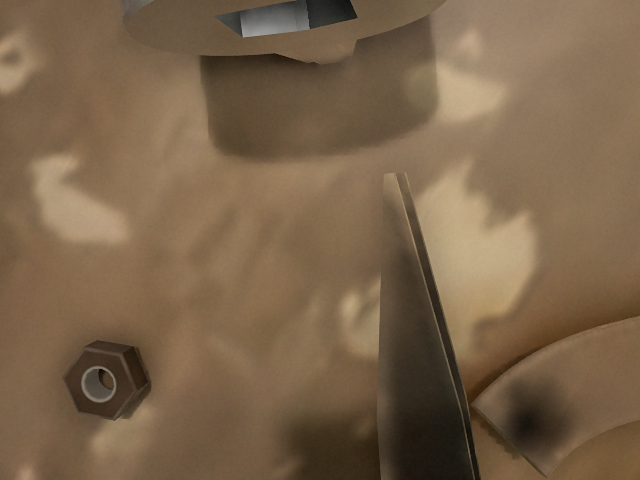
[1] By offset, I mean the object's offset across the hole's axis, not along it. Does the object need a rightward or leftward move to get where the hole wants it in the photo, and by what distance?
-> Leftward, 9.3 mm
